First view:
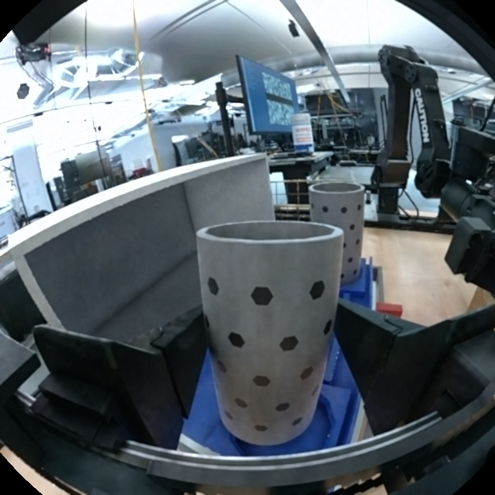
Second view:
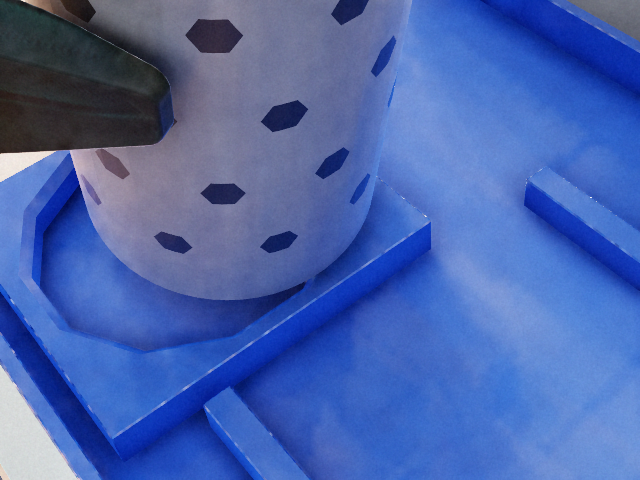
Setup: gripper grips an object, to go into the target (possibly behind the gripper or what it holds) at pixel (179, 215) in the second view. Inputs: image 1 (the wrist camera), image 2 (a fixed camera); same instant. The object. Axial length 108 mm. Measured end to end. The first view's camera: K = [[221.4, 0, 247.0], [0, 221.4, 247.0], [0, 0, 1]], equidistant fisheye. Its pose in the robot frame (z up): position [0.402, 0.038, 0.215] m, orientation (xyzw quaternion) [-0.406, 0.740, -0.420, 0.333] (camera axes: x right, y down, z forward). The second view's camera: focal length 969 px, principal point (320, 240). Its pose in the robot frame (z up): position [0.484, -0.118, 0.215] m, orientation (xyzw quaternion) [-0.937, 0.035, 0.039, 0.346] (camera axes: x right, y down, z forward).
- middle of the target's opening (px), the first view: (281, 422)
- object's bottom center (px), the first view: (267, 406)
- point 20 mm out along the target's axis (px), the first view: (280, 412)
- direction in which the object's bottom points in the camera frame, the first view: [0.03, 0.98, 0.22]
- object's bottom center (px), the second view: (230, 169)
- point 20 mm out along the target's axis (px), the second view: (157, 145)
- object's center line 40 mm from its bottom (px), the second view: (224, 36)
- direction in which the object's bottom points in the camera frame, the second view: [-0.06, 0.48, 0.88]
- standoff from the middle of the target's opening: 9.1 mm
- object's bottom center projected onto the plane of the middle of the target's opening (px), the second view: (237, 200)
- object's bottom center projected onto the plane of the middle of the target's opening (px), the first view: (268, 411)

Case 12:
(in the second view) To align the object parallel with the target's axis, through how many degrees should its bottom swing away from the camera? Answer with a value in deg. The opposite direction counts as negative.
-14

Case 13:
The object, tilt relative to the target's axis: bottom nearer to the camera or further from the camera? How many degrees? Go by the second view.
further, 14 deg

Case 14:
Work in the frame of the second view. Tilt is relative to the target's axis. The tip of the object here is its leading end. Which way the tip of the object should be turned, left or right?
It should be turned to the right.

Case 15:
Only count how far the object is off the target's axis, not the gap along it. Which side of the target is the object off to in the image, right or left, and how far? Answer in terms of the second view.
Right, 12.3 mm

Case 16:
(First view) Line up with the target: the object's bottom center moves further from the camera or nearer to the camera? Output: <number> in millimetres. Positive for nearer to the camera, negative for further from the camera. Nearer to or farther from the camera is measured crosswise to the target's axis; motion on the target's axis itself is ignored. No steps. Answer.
10.1

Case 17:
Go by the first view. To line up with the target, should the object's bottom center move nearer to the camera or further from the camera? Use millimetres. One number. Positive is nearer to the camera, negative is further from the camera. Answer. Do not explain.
10.1
